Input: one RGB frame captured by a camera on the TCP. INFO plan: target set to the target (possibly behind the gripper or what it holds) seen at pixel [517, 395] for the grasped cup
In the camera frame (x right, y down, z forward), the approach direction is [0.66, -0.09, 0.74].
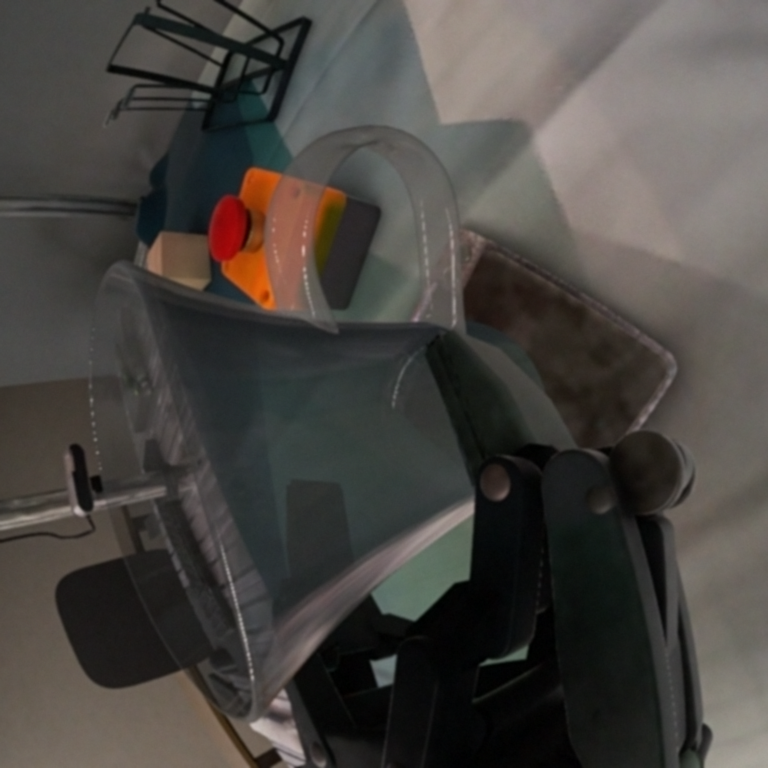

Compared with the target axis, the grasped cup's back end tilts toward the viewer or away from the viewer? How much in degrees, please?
toward, 1°
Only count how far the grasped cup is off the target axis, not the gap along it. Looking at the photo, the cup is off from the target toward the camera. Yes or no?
No
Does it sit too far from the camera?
Yes.
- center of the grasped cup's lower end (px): (464, 410)
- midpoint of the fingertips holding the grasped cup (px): (364, 400)
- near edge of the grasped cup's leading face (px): (544, 385)
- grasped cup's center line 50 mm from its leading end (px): (384, 435)
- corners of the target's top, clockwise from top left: (483, 244), (675, 367), (538, 542), (398, 413)
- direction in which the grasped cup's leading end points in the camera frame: [0.65, -0.10, 0.76]
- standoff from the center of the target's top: 28.7 mm
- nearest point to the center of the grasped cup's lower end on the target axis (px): (489, 403)
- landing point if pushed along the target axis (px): (495, 400)
